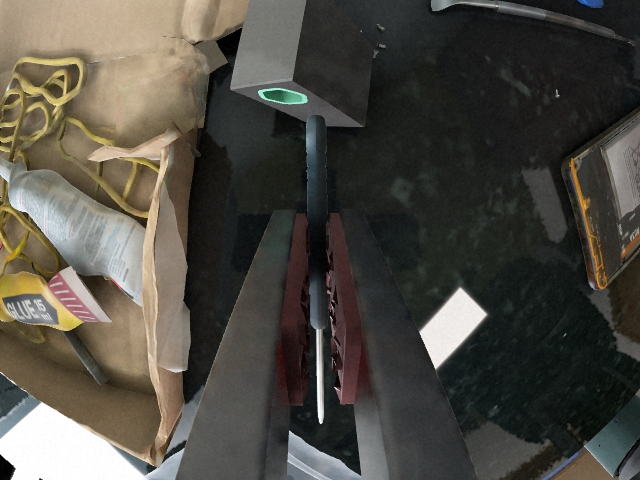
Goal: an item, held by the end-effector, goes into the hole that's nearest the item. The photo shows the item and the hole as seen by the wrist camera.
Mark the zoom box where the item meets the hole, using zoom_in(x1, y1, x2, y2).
zoom_in(260, 70, 440, 250)
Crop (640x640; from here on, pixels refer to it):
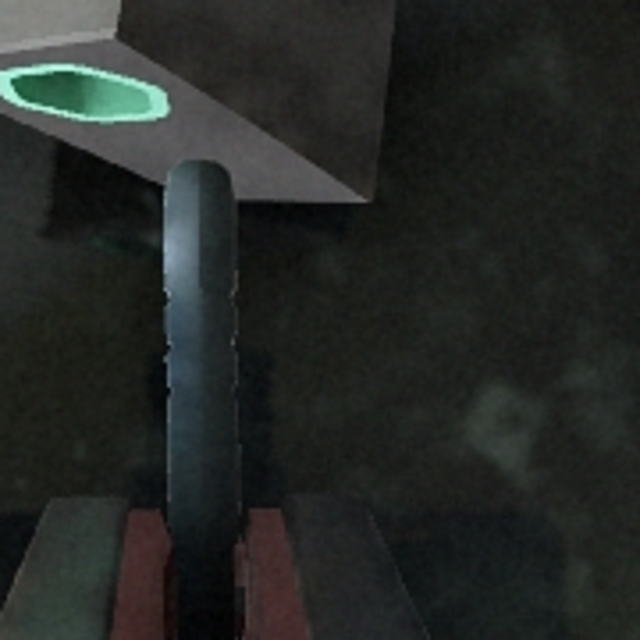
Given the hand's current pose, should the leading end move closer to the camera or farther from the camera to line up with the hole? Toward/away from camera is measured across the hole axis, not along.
farther
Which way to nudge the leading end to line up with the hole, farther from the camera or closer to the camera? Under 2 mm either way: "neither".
farther
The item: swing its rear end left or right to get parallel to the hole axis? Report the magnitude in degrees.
left, 8 degrees
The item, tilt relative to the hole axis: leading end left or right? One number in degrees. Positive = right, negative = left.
-8
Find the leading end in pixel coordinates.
[199, 165]
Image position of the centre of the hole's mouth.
[81, 95]
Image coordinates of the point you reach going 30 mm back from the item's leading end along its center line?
[205, 608]
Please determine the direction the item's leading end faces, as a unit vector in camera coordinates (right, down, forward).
[-0.01, -0.99, -0.12]
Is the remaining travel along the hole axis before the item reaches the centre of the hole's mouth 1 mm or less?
no
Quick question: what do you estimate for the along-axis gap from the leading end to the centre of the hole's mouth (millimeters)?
5.2 mm
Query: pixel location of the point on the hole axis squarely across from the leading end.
[71, 163]
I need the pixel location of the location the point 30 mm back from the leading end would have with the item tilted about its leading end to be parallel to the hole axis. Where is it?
[143, 603]
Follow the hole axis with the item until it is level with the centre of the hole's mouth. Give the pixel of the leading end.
[208, 93]
